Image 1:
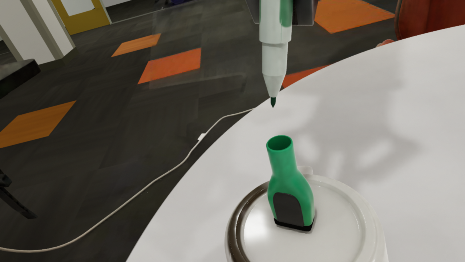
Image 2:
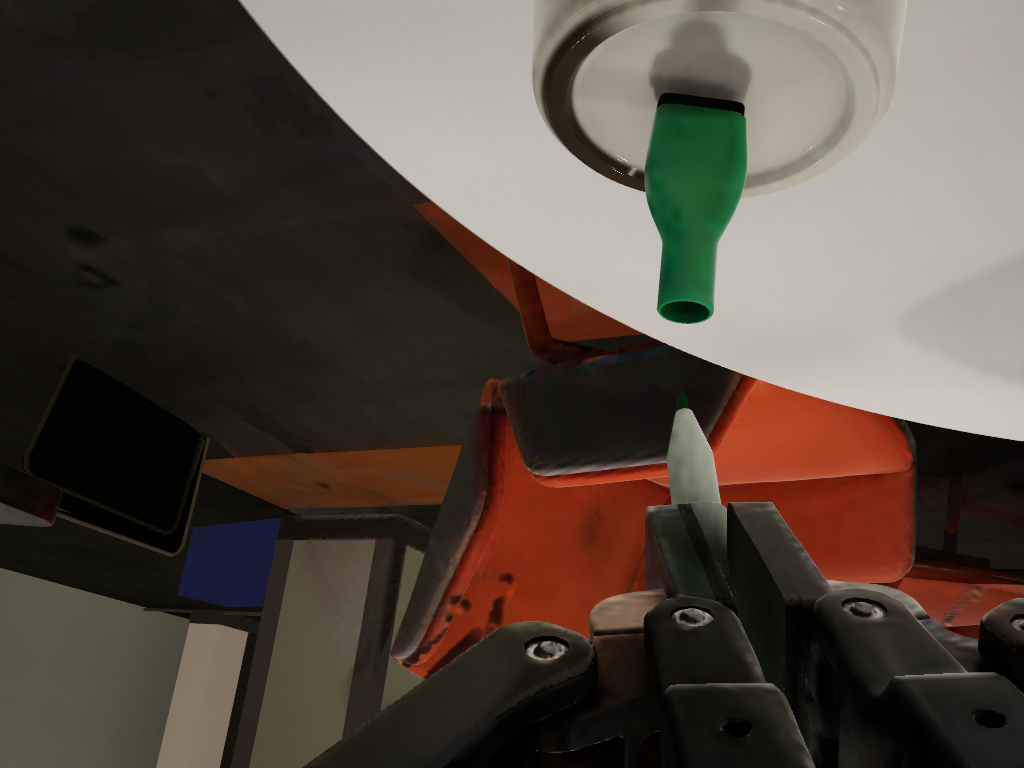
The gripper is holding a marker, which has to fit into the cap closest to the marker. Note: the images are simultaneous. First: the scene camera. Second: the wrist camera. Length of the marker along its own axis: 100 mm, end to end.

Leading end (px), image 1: [272, 108]
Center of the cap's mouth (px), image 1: [279, 142]
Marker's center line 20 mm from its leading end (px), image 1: [274, 54]
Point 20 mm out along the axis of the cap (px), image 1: [270, 99]
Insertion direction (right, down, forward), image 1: [0.24, 0.80, 0.54]
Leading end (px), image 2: [680, 388]
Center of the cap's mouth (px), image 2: [685, 312]
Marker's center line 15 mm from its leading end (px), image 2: [690, 461]
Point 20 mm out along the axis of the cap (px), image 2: [678, 408]
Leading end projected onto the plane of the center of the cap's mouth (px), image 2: [685, 311]
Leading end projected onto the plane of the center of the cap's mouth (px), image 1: [279, 142]
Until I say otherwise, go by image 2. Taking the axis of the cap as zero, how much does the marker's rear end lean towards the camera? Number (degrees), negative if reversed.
6
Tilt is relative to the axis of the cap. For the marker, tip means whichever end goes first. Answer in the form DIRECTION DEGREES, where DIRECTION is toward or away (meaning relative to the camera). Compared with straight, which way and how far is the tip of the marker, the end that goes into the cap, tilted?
away 6
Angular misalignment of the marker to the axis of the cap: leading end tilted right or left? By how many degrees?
10 degrees left
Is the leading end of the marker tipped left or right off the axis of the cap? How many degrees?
10 degrees left
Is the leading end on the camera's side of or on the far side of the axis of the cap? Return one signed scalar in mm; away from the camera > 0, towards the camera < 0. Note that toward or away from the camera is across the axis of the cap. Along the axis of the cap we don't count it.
0
